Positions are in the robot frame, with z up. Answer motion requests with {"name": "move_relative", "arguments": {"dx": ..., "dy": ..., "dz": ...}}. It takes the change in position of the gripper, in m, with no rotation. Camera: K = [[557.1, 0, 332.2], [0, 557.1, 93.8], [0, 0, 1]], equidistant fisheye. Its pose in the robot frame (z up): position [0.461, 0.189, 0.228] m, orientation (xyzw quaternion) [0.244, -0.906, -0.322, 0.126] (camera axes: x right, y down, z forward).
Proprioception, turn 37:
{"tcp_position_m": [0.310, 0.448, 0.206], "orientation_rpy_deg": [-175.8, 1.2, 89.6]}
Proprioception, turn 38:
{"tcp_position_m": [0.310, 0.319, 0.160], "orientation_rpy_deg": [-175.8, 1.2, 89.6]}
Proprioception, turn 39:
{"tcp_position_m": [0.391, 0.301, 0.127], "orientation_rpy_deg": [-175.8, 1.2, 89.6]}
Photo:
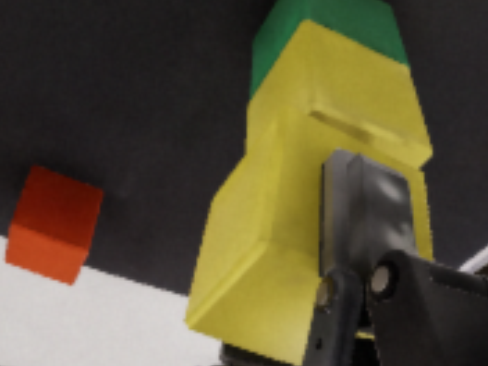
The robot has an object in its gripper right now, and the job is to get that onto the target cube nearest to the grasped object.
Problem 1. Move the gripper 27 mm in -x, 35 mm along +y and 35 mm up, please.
{"name": "move_relative", "arguments": {"dx": -0.027, "dy": 0.035, "dz": 0.035}}
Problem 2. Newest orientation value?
[-175.8, 1.2, 89.6]
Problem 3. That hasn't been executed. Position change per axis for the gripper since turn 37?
[0.081, -0.147, -0.079]
